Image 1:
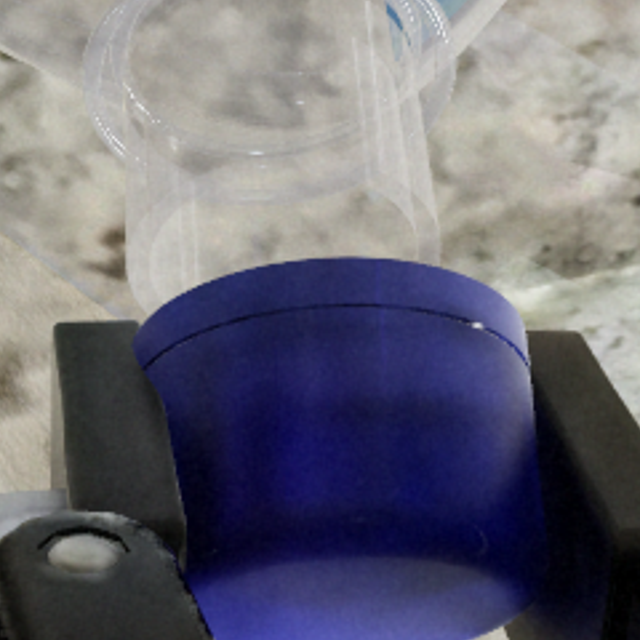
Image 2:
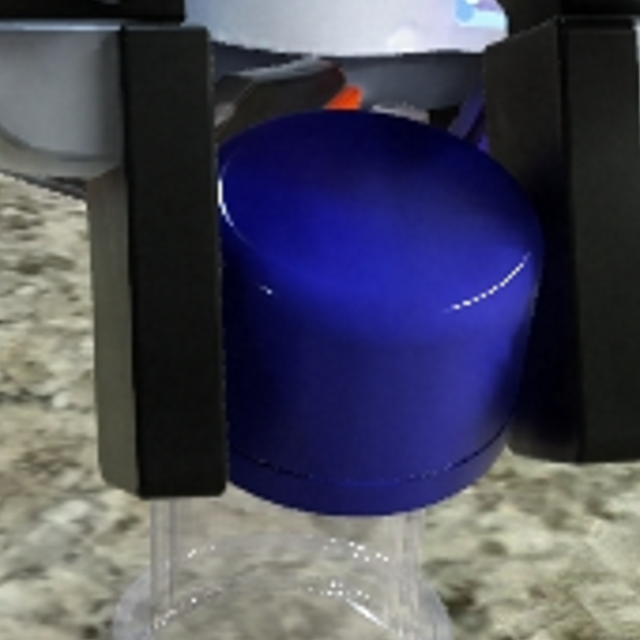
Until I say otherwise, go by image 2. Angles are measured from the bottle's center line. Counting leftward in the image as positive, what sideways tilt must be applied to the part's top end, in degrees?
4°

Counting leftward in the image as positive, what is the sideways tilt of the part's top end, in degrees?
-4°

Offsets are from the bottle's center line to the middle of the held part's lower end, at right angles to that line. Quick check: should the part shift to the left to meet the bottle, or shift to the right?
It should shift to the left.

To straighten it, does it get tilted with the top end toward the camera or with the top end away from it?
Top away

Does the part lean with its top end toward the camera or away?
toward

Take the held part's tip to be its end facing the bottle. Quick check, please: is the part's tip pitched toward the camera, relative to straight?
No

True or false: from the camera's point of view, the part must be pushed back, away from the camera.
True

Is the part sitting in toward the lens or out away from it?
in
